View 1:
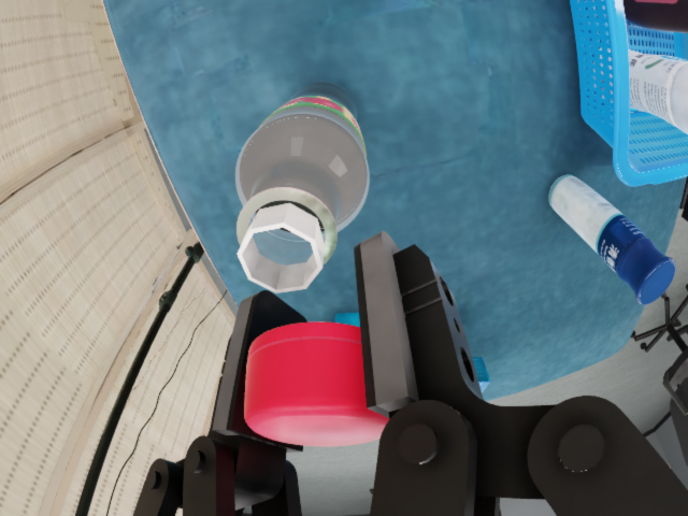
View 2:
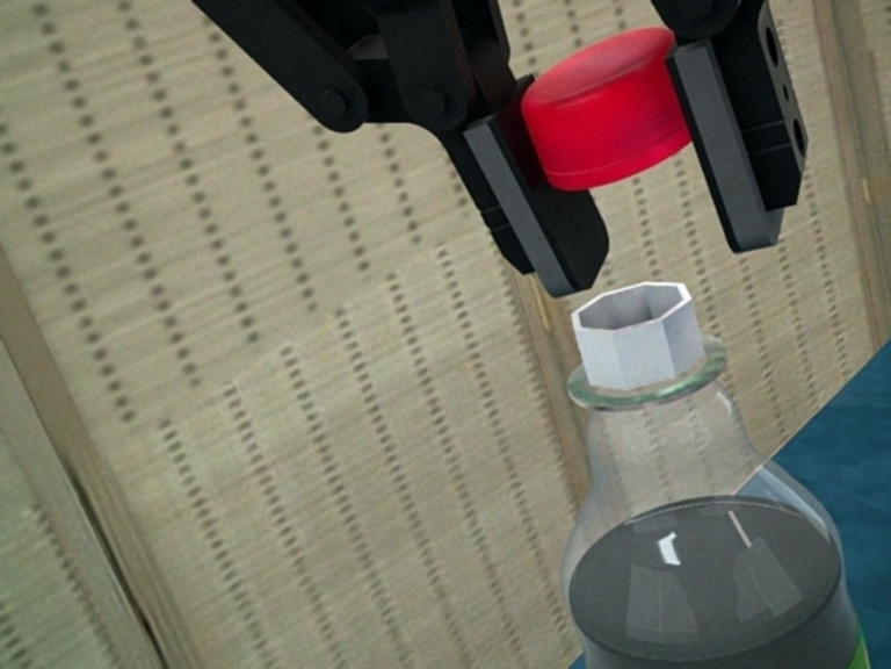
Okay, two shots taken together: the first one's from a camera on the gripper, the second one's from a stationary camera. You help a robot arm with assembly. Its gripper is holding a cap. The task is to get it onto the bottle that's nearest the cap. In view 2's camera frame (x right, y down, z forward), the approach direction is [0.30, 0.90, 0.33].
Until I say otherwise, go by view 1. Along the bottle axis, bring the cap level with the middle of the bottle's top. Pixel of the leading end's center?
(327, 264)
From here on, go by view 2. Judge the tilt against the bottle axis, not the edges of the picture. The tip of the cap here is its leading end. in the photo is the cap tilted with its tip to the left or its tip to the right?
right
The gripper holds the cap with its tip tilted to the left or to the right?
The tip is tilted to the right.
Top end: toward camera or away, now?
toward
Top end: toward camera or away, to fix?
away
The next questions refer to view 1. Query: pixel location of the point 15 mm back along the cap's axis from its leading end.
(321, 429)
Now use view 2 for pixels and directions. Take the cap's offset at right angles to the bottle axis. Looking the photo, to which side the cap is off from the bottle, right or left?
Right
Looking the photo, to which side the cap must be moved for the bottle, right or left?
Left
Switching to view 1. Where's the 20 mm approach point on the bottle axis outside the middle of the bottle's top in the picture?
(267, 309)
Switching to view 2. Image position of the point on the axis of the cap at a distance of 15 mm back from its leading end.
(596, 68)
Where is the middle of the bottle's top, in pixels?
(629, 306)
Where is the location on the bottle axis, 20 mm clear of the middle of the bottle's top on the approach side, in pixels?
(605, 212)
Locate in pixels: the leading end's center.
(628, 145)
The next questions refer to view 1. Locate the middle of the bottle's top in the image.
(279, 260)
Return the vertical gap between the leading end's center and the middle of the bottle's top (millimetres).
34 mm
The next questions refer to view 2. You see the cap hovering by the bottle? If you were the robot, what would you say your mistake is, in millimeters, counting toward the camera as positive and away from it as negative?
+12 mm
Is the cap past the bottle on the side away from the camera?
No
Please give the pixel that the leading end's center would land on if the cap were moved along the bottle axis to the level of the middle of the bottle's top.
(671, 318)
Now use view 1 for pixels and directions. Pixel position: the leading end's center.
(322, 360)
